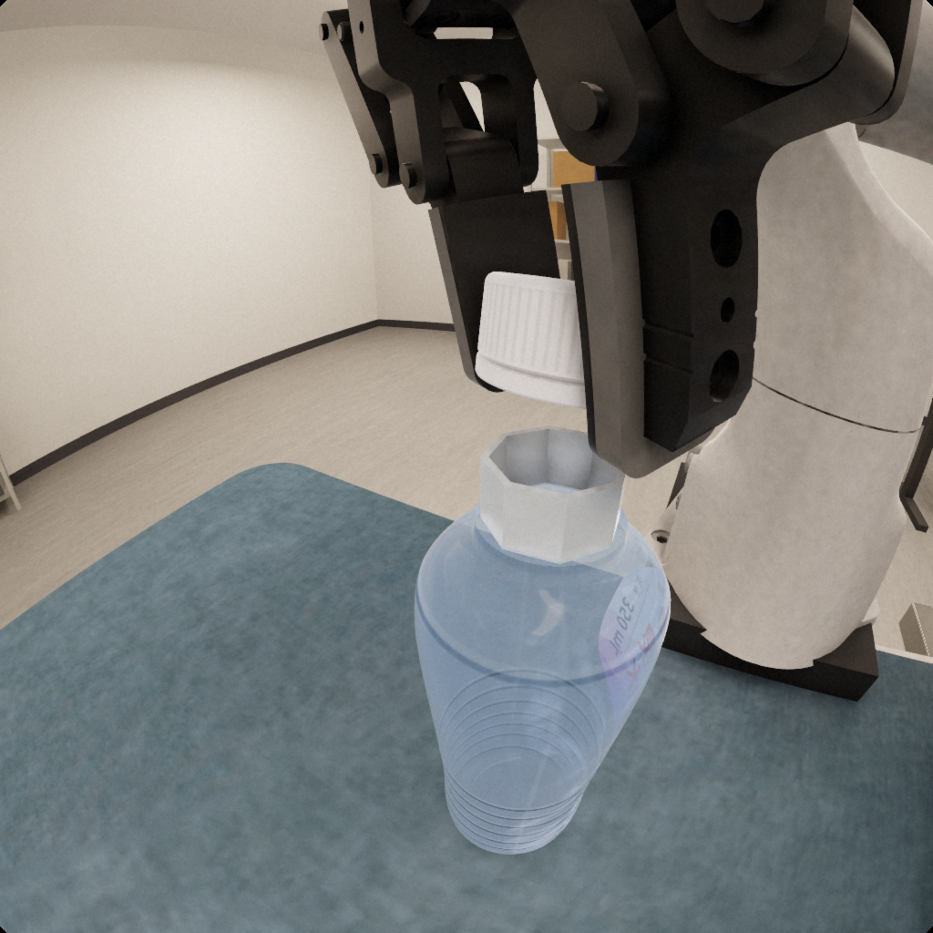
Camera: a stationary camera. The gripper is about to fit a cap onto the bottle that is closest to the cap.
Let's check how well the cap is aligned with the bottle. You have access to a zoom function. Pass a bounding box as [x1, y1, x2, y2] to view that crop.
[400, 230, 730, 560]
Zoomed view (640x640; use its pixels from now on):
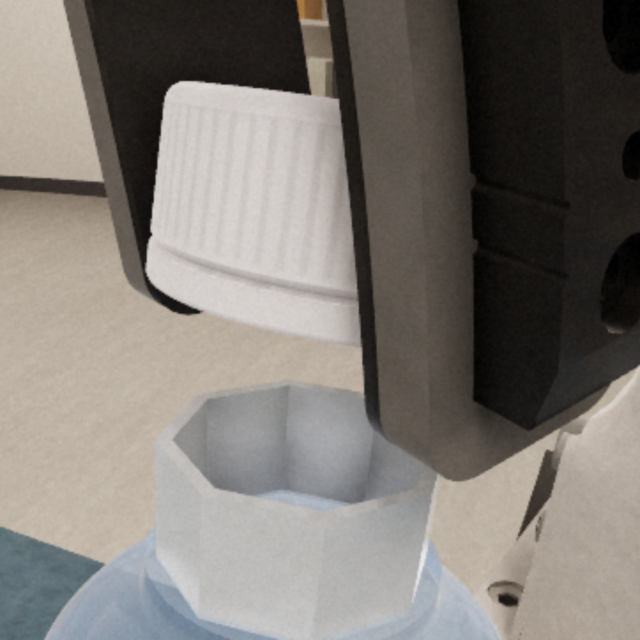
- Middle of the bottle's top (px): [304, 439]
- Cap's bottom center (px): [332, 293]
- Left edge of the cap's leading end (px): [149, 267]
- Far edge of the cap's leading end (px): [331, 260]
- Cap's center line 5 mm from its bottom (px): [340, 238]
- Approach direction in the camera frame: [0.02, 0.87, 0.49]
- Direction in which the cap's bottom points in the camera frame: [-0.08, 0.90, 0.42]
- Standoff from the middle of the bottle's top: 13.8 mm
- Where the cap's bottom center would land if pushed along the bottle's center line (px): [321, 432]
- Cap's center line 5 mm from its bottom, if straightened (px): [335, 239]
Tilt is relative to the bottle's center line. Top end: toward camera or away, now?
away
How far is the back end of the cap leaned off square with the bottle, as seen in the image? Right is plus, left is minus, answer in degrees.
4.9°
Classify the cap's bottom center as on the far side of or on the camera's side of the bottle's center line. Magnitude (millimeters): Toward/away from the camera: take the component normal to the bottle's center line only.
1.8 mm to the far side
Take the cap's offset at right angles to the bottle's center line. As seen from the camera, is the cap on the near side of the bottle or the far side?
far
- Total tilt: 7.2 degrees
